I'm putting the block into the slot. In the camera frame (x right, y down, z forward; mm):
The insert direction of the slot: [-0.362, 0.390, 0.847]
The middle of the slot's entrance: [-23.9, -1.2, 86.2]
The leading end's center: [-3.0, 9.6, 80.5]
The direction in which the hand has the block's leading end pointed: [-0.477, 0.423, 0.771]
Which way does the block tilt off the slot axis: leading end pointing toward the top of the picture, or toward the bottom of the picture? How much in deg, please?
4 degrees down

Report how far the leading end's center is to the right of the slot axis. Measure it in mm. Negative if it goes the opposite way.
19.2

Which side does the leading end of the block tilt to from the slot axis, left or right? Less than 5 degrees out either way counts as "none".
left

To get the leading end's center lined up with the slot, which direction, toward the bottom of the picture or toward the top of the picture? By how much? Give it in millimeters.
12.3 mm up
